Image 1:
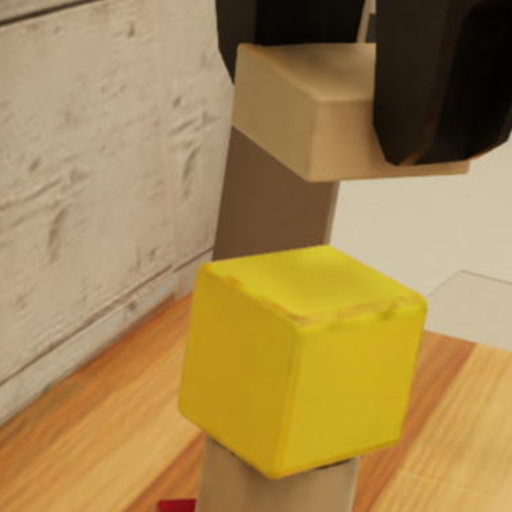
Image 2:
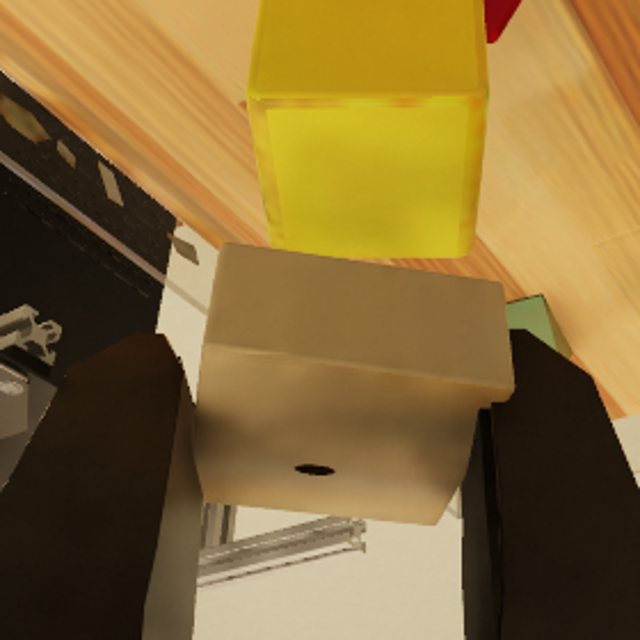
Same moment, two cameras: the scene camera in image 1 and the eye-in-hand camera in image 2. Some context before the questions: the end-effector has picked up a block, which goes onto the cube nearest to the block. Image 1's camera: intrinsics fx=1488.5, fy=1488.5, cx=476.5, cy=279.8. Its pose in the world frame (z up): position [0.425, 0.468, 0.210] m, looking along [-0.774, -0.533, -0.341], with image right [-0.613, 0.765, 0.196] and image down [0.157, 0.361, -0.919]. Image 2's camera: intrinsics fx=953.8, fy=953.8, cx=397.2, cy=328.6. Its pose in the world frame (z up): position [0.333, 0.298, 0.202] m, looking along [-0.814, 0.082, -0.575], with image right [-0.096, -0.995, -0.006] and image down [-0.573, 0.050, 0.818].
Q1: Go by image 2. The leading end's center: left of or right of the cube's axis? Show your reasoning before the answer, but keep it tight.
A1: Leading end at [340, 344], cube at [369, 190]
Gap along the axis ≈ 24.0 mm
Pushed straight on, it lands at [348, 188]
Its miss has a component of 21.3 px left
Scale that way ≈ 7.83 px/mm
Offset = 21.3 / 7.83 = 2.7 mm
Answer: Left
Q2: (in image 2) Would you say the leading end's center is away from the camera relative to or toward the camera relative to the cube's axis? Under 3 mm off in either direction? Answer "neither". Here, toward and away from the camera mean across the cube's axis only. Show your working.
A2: Image 2: leading end at [340, 344], cube at [369, 190]
Image 1: leading end at [348, 150], cube at [316, 277]
Let g be the gap along the axis, d the offset away from image 2's camera, and s the offset to the right in image 2
s ≈ -2.7 mm
In image 2 it looks 17.3 mm out along the axis: 0.73 g + 0.69 d + 0.01 s = 17.3
In image 1 it looks 1.6 mm across the axis (right is positive): 0.77 d - 0.64 s = 1.6
Solving: g = 23.9 mm, d = -0.2 mm
Answer: neither
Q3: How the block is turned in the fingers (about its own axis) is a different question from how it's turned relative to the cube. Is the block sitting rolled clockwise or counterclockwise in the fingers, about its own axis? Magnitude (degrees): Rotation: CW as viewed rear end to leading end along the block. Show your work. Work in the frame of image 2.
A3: Across its leading end, its midline runs from [209, 327] to [465, 360]
Square in the fingers, that would run from [209, 342] to [470, 346]
So it's rolled about 11° clockwise
Answer: 11° clockwise
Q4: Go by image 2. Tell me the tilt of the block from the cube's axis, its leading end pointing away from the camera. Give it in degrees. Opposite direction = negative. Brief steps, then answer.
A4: Leading end at [340, 344]
10 mm back along its center line: [338, 418]
If it were straight, that would be at [337, 421]
The difference has a component of 2.4 px toward the camera
At about 4.64 px/mm, that's 2.4 / 4.64 = 0.5 mm
Its rear end leans asin(0.5 / 10) = 3° that way, so its leading end points away from the camera
Answer: 3
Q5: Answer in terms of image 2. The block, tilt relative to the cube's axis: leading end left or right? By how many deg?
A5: 1° left
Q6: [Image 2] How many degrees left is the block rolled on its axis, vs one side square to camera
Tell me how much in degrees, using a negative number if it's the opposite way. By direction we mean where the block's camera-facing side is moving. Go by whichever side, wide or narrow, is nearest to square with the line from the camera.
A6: -9
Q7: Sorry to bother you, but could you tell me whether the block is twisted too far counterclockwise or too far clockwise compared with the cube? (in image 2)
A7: Clockwise
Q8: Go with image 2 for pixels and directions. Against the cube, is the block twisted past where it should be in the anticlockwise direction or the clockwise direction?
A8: clockwise
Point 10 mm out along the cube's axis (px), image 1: [325, 223]
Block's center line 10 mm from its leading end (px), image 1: [355, 91]
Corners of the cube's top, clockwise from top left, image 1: [198, 256], [329, 239], [432, 297], [300, 321]
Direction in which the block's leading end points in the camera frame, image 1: [-0.15, 0.92, 0.37]
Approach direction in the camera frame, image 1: [-0.20, 0.92, 0.34]
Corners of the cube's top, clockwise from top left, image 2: [246, 101], [488, 104], [469, 264], [271, 262]
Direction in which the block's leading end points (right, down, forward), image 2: [-0.01, -0.79, 0.62]
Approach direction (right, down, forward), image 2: [0.01, -0.82, 0.58]
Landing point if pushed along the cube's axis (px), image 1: [324, 283]
